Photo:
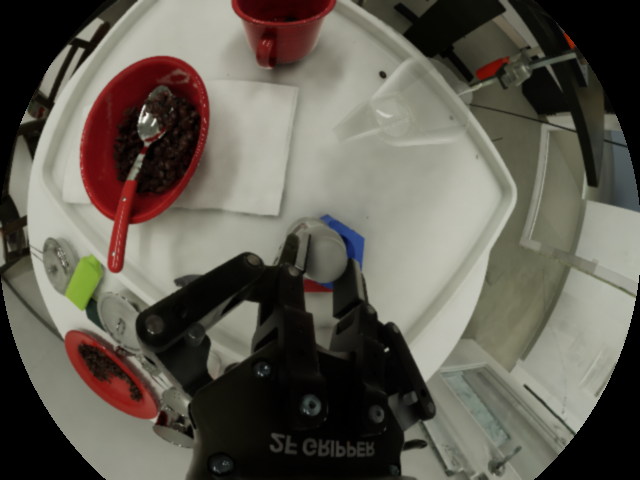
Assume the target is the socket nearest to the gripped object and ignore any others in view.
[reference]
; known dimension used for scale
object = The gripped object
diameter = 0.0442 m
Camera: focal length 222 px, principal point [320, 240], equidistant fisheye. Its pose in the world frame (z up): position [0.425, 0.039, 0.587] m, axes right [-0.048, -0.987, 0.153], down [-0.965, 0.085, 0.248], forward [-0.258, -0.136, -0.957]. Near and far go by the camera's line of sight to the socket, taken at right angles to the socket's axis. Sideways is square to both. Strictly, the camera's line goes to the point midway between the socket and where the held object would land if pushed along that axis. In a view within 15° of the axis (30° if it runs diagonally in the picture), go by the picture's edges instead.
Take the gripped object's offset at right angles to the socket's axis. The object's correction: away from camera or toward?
Away from the camera.

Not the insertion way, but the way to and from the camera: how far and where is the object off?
26.6 mm too close to the camera

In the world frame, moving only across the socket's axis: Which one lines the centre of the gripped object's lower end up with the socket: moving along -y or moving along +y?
-y

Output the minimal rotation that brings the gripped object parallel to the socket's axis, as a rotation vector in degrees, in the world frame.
[-3, -3, 0]

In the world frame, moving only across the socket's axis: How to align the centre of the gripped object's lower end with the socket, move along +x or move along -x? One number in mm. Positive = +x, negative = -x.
-18.9

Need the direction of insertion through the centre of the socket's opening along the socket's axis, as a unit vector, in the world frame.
[0.00, 0.00, -1.00]

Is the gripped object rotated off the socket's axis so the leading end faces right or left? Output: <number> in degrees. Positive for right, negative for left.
-4

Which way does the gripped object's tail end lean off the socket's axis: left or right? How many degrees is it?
4° right

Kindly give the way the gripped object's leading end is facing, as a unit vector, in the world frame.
[-0.06, 0.05, -1.00]

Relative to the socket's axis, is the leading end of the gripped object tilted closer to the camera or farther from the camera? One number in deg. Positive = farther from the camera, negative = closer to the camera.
2

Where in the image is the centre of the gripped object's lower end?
[308, 240]

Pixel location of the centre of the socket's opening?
[332, 256]

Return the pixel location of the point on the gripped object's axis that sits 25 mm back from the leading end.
[313, 246]

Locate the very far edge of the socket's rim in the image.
[342, 274]

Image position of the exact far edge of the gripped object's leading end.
[320, 260]

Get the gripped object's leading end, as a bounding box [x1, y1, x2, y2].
[284, 216, 332, 263]

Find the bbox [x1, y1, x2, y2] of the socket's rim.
[309, 233, 355, 277]

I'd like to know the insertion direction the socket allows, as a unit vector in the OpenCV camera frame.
[-0.15, -0.25, 0.96]

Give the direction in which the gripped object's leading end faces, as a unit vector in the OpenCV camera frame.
[-0.20, -0.19, 0.96]

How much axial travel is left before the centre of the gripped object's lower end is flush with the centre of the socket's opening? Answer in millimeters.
Hard to tell from this far: probably 0 to 13 mm. A closer look would help.

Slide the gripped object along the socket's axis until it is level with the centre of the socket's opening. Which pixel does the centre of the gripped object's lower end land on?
[308, 239]
